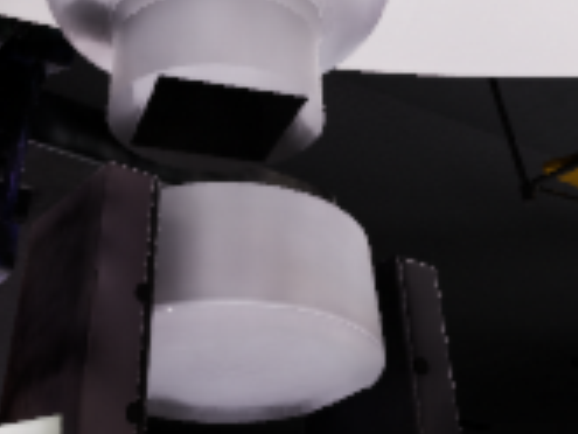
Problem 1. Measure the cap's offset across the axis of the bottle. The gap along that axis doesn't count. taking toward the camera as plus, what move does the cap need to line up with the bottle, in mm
+7.0 mm
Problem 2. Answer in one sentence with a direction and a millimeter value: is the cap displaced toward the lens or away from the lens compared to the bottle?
It is displaced 7.0 mm away from the lens.
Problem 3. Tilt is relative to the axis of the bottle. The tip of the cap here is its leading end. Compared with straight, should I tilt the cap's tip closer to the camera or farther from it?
Closer to the camera.
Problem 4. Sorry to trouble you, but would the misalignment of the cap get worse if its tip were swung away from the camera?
Yes
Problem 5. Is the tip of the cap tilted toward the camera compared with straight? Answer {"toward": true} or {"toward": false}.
{"toward": false}
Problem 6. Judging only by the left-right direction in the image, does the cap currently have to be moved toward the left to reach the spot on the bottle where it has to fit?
Yes
